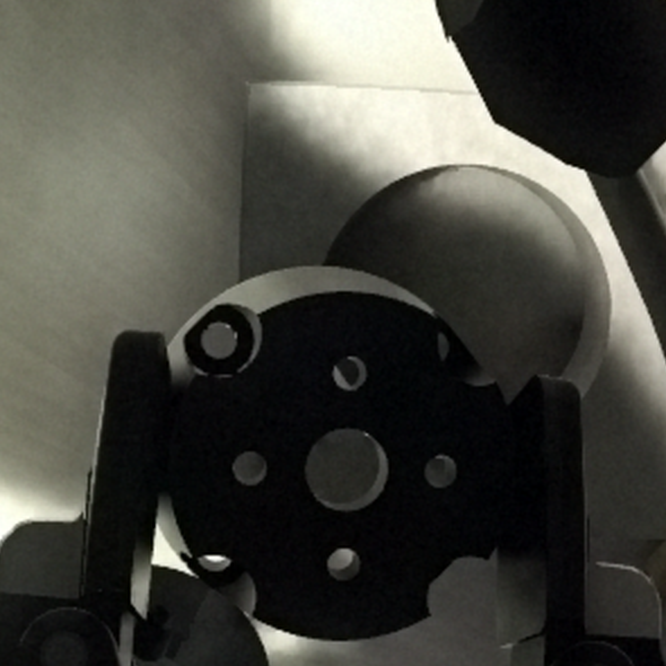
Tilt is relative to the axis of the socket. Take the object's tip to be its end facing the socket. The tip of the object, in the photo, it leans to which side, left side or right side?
left

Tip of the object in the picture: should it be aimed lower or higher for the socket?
higher

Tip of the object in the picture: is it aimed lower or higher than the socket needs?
lower

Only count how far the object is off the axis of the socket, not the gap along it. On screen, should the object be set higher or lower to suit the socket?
higher

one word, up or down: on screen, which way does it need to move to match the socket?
up

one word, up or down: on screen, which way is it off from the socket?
down

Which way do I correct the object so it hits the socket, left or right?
right
